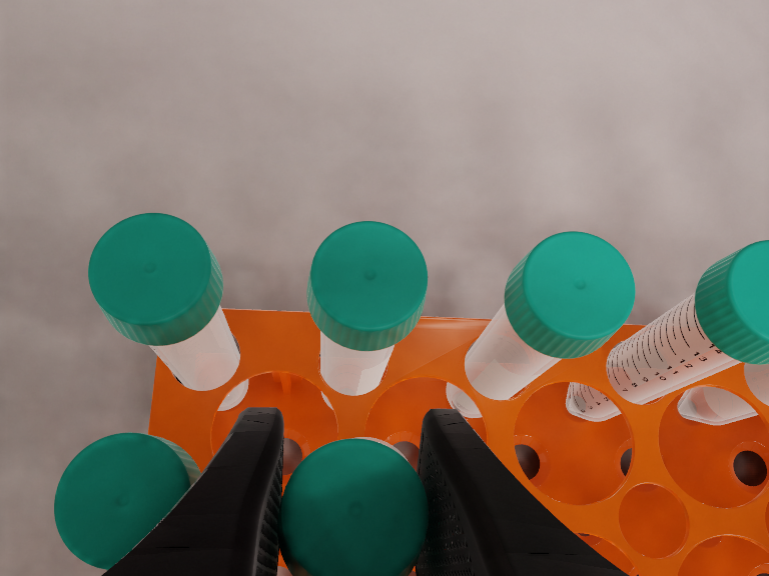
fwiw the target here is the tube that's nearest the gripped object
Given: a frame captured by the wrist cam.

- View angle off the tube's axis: 5 degrees
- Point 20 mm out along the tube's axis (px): [372, 480]
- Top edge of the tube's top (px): [364, 436]
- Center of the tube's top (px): [363, 490]
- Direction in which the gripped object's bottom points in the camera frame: [-0.09, 0.48, 0.87]
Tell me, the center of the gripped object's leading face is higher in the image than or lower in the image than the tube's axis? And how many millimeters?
5.3 mm lower
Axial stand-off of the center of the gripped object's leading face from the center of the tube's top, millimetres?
Hard to tell when looking along the axis: roughly 0 to 10 mm. A look from the side would settle it.
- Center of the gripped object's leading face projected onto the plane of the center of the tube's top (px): [350, 526]
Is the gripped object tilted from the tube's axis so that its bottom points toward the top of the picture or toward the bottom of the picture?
Down
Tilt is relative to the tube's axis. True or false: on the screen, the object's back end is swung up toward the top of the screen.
True
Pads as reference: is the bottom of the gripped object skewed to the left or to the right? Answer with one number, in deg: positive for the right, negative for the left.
0
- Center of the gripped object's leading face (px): [351, 526]
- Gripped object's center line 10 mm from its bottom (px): [355, 511]
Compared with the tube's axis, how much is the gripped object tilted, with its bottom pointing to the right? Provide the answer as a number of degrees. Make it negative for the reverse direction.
-1
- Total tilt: 10 degrees
